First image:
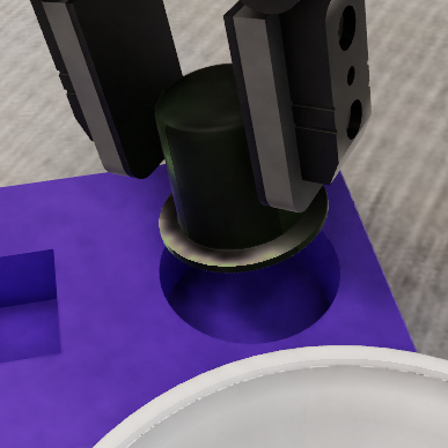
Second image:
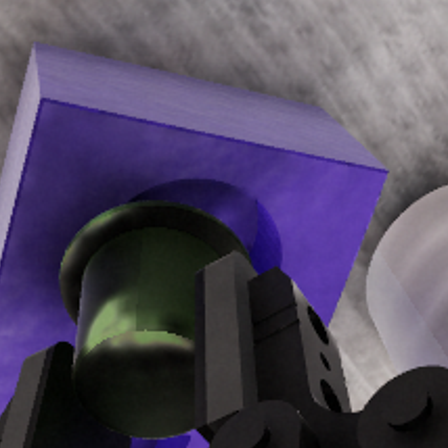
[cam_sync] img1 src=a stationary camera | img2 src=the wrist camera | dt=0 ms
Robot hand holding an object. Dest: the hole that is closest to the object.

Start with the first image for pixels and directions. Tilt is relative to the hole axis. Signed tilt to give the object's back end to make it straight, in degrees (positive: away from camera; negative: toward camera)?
-7°
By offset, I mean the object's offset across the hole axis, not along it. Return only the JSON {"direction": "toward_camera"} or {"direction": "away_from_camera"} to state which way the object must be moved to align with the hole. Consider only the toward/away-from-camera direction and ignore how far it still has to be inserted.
{"direction": "toward_camera"}
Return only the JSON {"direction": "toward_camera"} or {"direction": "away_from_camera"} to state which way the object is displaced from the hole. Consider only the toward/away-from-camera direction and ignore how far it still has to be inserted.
{"direction": "away_from_camera"}
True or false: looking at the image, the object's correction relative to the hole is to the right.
True
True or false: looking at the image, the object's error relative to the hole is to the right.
False
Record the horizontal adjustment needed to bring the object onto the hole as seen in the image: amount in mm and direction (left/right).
1.5 mm right
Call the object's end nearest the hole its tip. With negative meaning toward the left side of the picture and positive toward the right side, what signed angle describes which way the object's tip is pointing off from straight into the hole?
+10°
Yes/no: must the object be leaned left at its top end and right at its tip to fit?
no
